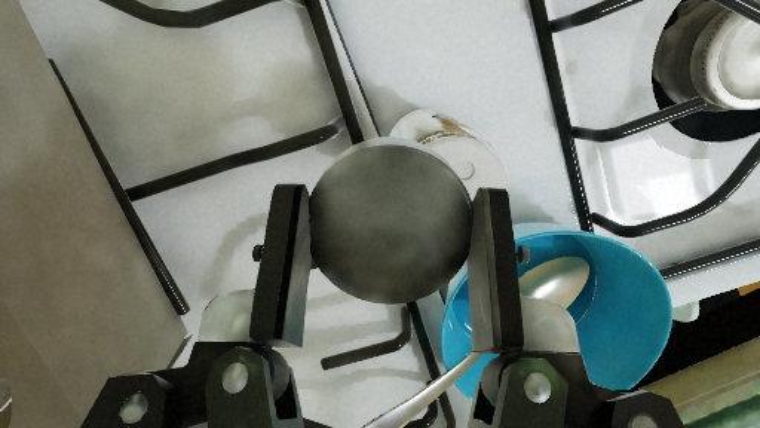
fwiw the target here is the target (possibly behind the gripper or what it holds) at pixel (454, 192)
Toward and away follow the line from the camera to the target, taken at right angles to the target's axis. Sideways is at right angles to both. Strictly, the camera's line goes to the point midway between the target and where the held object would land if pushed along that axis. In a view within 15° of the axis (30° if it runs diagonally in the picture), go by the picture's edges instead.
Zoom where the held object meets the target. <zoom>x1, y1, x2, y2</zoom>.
<zoom>240, 8, 660, 428</zoom>
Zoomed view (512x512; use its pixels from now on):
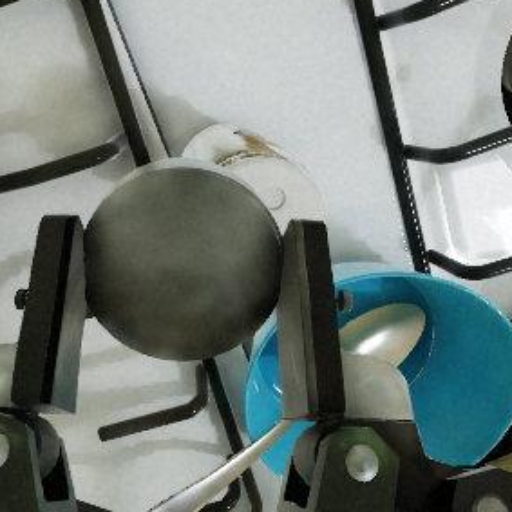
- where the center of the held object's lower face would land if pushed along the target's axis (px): [178, 221]
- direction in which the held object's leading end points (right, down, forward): [0.01, -0.33, 0.94]

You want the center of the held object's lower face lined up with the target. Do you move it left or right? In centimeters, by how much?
2.2 cm right

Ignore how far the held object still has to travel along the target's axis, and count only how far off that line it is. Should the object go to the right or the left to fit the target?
It should go to the right.
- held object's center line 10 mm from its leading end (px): [181, 266]

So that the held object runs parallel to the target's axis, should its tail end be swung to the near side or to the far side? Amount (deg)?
0°
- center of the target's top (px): [260, 225]
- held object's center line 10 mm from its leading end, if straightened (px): [182, 266]

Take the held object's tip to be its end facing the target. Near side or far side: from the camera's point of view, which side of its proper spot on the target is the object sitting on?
Near side

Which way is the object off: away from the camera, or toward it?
toward
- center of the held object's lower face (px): [181, 251]
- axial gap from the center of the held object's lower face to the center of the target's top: 2.5 cm
